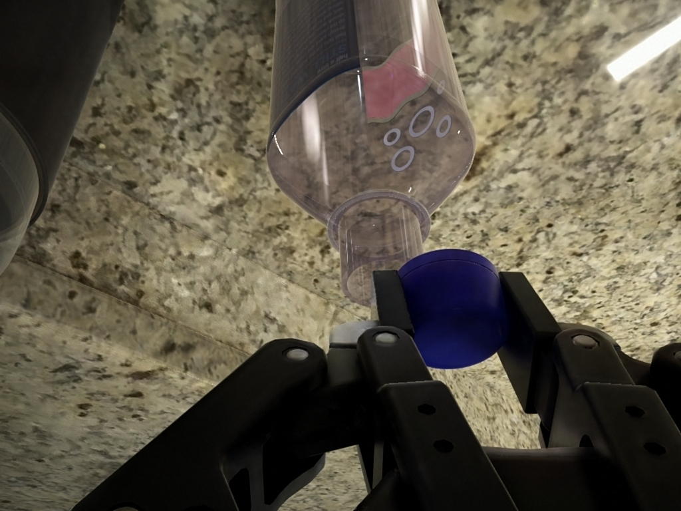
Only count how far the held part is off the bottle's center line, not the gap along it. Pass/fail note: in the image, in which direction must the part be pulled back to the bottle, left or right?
Left

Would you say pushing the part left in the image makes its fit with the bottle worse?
No

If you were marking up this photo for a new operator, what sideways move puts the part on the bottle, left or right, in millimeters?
Left, 16.7 mm

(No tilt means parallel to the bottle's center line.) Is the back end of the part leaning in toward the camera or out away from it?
toward

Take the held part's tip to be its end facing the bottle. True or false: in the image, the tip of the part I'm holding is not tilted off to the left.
True

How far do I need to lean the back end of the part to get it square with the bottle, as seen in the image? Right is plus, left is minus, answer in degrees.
2°

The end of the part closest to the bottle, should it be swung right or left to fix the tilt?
It should be swung left.
